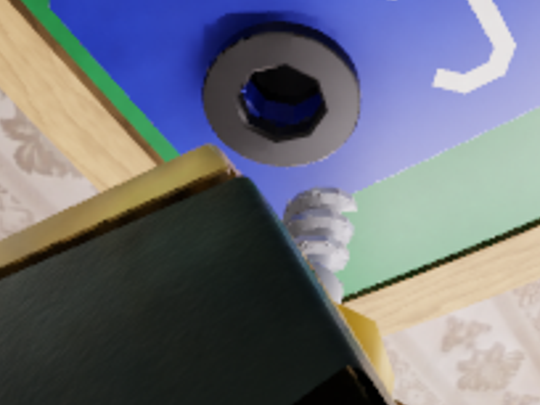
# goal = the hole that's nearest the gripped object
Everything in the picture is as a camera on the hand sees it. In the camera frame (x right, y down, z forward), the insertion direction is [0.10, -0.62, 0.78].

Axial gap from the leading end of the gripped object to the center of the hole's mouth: 10 mm
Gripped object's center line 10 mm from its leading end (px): (311, 247)
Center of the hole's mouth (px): (280, 104)
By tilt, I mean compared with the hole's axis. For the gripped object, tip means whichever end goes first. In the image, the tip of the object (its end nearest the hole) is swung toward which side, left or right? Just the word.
right
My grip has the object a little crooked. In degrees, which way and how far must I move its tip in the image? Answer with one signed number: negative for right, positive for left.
6°
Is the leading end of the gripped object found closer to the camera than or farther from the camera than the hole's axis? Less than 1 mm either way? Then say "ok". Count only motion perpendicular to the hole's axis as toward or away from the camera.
Farther
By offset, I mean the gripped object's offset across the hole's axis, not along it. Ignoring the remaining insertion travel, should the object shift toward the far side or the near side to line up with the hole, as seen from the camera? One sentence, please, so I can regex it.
It should shift toward the near side.
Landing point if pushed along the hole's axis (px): (324, 161)
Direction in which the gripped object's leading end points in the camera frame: [0.21, -0.61, 0.77]
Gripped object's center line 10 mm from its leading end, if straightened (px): (320, 248)
